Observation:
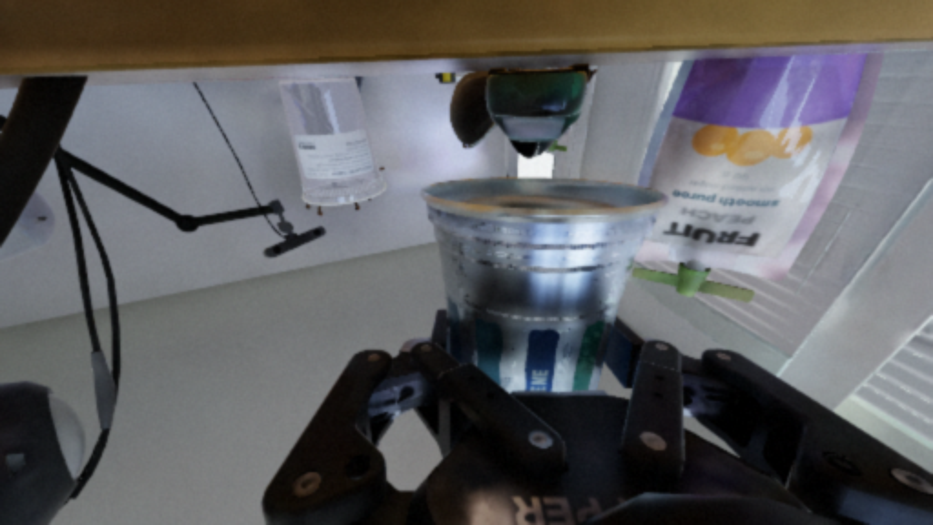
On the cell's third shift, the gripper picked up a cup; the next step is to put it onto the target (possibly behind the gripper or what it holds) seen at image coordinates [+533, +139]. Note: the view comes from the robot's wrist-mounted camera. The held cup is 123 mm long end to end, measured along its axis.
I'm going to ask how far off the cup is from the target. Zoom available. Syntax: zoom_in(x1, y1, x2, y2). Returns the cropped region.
zoom_in(330, 0, 710, 380)
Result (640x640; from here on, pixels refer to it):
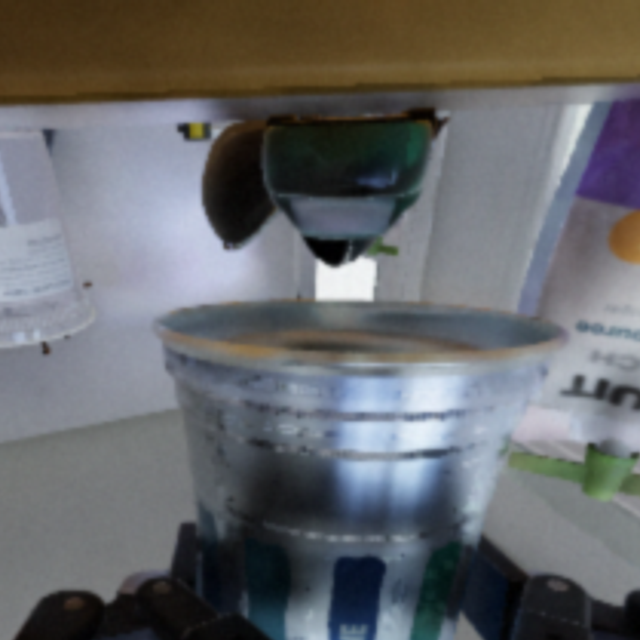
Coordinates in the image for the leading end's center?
[345, 316]
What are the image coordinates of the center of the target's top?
[342, 236]
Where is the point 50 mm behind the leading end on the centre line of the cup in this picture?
[330, 496]
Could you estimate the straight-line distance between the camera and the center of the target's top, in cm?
11.7 cm
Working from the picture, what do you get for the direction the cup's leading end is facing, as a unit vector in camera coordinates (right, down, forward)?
[0.00, -0.93, -0.36]
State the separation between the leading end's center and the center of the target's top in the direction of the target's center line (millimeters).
21.2 mm
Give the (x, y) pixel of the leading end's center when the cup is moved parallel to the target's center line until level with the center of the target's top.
[352, 224]
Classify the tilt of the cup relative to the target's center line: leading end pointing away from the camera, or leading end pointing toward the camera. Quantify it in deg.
Away, 11.1 deg
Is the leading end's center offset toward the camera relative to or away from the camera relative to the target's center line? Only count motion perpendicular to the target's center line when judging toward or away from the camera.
Away
